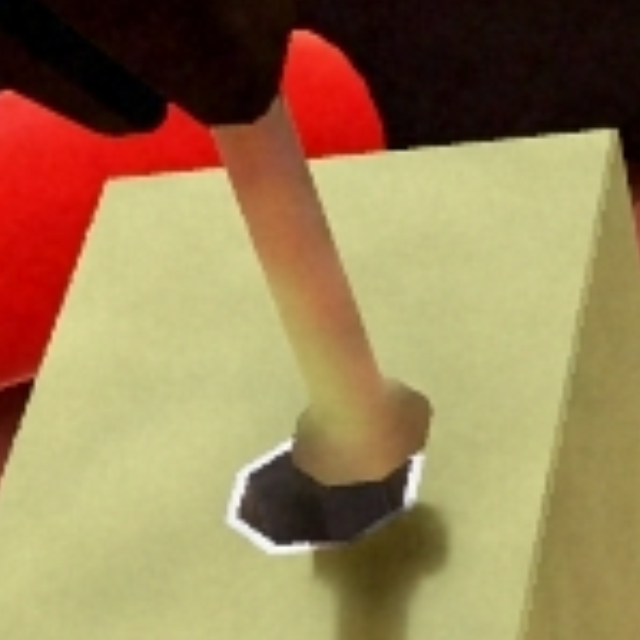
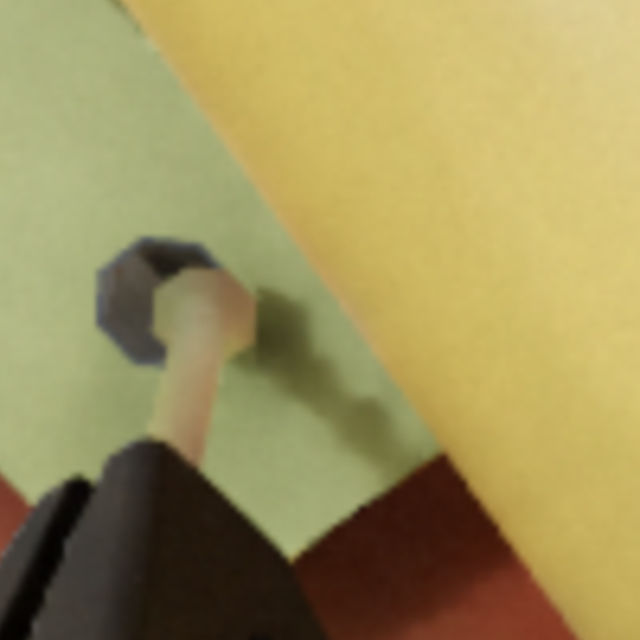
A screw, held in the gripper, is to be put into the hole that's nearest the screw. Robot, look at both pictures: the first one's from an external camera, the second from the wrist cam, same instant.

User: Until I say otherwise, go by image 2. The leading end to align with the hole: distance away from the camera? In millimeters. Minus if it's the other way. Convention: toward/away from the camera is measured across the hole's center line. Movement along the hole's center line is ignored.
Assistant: 2.0

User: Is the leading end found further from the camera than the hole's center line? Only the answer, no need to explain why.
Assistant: No

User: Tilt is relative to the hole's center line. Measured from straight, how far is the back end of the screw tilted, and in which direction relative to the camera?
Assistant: 5°, away from the camera
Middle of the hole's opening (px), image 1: (324, 489)
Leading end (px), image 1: (367, 449)
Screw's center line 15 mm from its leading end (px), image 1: (288, 228)
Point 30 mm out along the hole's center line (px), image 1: (197, 11)
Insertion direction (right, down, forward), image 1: [0.22, 0.71, 0.67]
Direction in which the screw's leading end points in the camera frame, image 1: [0.29, 0.67, 0.69]
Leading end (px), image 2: (206, 307)
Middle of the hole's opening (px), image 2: (166, 304)
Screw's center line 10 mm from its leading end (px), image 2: (191, 375)
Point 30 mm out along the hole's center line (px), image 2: (114, 492)
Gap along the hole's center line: 3.4 mm
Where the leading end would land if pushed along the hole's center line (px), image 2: (210, 289)
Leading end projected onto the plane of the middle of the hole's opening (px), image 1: (380, 498)
